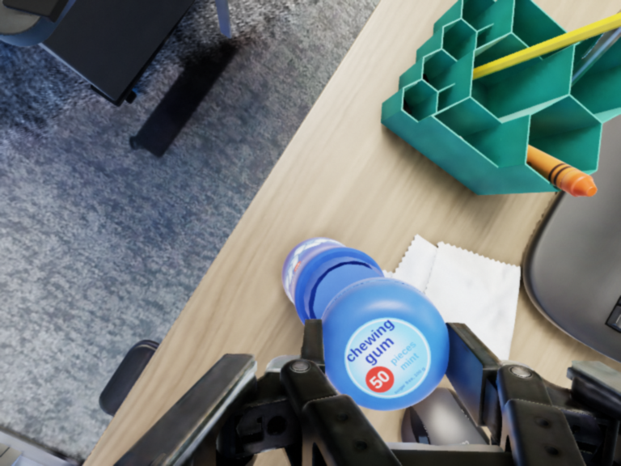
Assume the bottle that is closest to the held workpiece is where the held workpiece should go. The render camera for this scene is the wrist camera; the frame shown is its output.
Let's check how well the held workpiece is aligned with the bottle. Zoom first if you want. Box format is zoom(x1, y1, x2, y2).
zoom(260, 230, 450, 420)
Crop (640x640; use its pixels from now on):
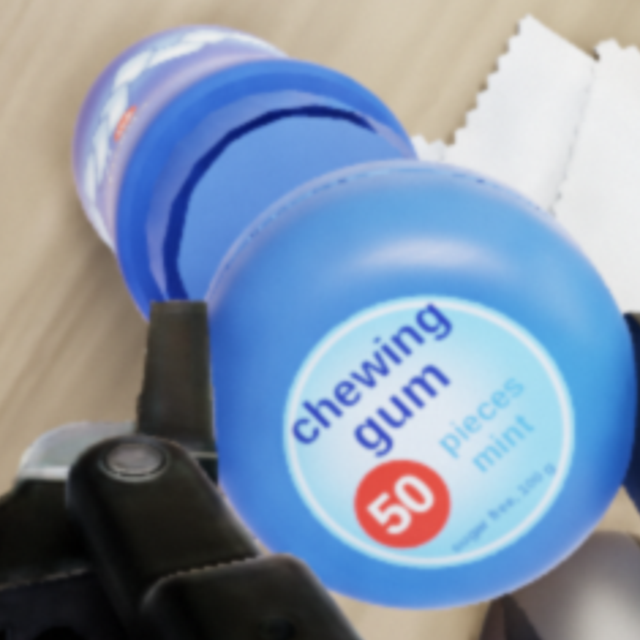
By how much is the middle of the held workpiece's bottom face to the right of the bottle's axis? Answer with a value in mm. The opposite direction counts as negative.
1.3
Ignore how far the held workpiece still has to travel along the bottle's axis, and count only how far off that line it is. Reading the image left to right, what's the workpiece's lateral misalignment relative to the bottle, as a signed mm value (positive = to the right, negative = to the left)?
+1.3 mm
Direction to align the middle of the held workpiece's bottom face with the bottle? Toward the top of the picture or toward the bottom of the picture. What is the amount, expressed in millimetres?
Up, 4.7 mm
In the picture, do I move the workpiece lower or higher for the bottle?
Move it higher in the picture.
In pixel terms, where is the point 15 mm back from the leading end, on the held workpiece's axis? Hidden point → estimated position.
[418, 412]
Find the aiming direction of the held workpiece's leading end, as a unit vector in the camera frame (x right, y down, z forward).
[0.04, -0.16, 0.99]
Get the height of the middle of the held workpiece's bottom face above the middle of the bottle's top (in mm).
39.4 mm
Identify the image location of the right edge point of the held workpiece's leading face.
[612, 365]
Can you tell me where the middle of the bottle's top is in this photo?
[308, 247]
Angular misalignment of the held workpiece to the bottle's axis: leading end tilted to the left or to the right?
Right
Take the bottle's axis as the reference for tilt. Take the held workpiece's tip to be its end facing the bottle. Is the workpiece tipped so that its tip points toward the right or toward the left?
Its tip points toward the right.
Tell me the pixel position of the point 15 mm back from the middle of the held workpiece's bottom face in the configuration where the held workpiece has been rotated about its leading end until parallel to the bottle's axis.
[445, 401]
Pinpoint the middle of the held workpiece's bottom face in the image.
[401, 359]
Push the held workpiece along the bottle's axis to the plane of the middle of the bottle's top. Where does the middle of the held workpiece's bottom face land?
[316, 276]
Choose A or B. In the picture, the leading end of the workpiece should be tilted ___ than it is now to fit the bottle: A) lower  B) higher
A
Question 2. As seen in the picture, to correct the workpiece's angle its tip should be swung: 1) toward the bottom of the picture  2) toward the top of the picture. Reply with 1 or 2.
1
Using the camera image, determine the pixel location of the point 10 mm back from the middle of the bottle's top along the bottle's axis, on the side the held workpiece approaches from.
[326, 264]
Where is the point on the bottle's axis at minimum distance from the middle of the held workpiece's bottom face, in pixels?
[392, 324]
